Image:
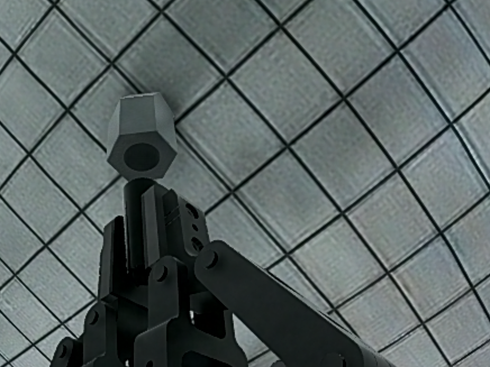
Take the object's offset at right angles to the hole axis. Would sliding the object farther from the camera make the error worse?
No
